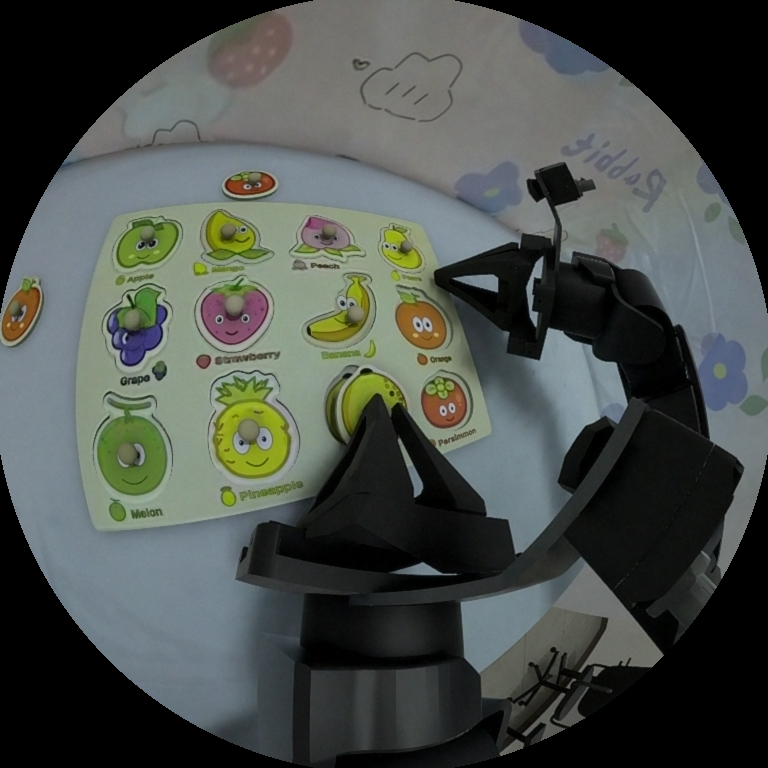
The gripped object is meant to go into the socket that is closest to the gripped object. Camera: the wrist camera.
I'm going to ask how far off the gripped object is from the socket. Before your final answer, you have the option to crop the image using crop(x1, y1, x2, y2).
crop(260, 310, 450, 500)
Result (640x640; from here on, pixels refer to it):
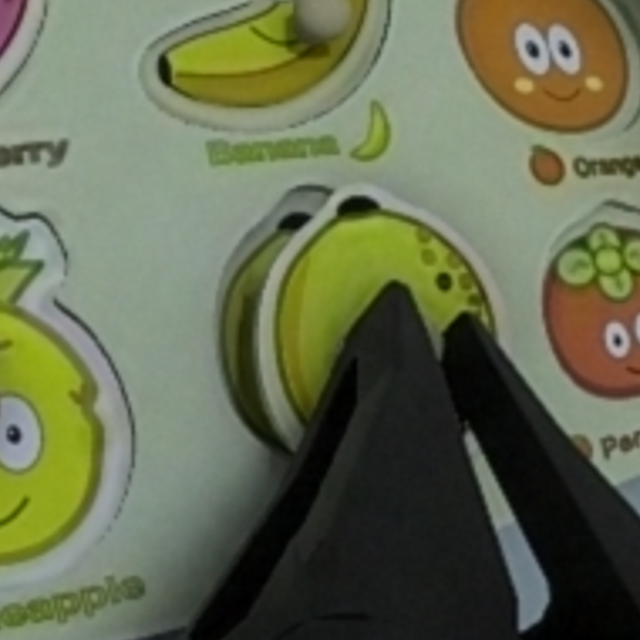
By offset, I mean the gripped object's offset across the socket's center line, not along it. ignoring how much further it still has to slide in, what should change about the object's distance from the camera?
make it closer
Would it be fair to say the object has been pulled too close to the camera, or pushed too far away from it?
pushed
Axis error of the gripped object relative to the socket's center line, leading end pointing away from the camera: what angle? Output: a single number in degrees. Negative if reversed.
3.0
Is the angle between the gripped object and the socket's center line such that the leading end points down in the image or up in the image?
Up
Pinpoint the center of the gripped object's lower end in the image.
[384, 348]
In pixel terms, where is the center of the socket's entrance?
[343, 337]
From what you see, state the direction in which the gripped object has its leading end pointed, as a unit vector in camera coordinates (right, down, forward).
[-0.44, 0.20, 0.88]
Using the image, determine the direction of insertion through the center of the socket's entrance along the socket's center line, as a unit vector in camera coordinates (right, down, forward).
[-0.46, 0.26, 0.85]
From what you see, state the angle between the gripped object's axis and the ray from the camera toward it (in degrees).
24.6 degrees
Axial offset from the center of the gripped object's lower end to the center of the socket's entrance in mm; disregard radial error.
8.6 mm
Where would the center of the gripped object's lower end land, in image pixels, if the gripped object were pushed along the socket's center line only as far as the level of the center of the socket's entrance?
[364, 356]
